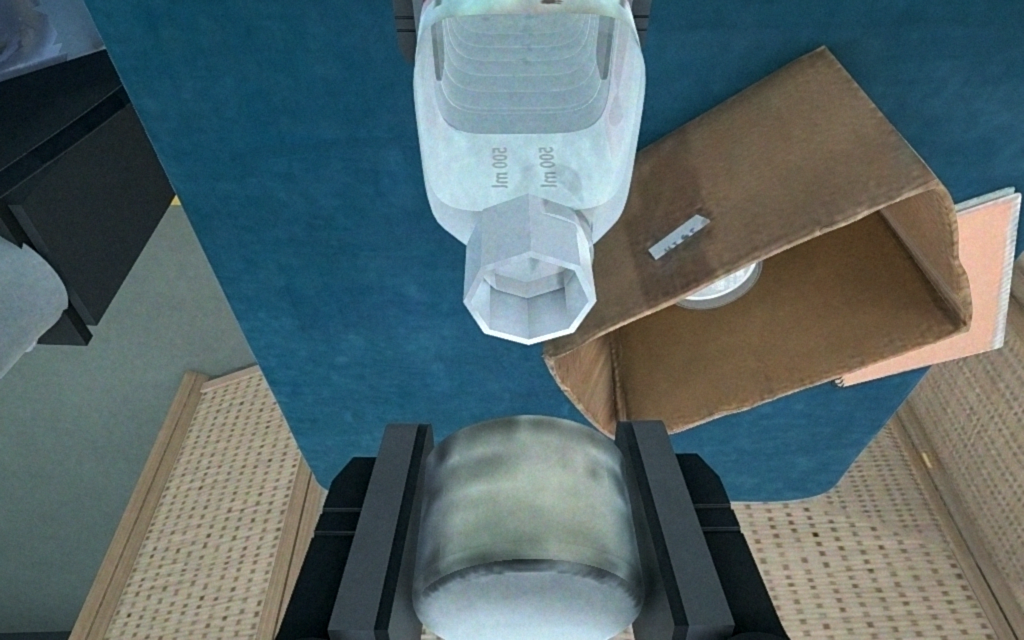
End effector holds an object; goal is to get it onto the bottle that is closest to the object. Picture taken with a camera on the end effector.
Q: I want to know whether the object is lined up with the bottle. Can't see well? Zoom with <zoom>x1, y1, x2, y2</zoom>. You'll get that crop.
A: <zoom>260, 60, 840, 640</zoom>
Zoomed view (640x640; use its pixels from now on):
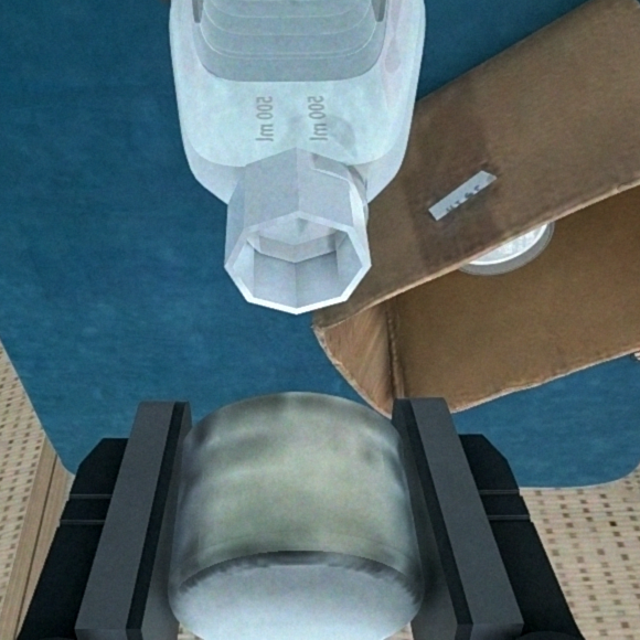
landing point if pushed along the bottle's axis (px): [286, 272]
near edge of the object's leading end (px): [288, 390]
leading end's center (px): [292, 461]
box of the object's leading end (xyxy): [179, 390, 404, 518]
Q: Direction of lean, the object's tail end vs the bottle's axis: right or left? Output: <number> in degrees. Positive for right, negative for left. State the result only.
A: 0
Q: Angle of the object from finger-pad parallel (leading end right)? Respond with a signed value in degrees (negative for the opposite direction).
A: 0
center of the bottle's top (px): [297, 266]
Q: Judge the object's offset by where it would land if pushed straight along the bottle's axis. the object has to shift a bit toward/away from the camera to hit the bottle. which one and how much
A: toward, 1.5 mm
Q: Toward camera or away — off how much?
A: 1.5 mm away from the camera.
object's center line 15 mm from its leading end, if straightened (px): [295, 566]
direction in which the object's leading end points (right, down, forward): [-0.01, -0.68, 0.74]
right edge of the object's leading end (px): [404, 457]
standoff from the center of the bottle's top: 37.8 mm
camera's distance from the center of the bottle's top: 12.2 cm
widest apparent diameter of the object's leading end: 225 px
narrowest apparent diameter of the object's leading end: 127 px
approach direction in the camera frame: [-0.01, -0.73, 0.68]
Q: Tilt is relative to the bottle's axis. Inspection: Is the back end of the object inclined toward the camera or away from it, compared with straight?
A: The back end is inclined 5° toward the camera.
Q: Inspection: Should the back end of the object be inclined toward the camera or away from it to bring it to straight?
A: The back end should be inclined 5° away from the camera.
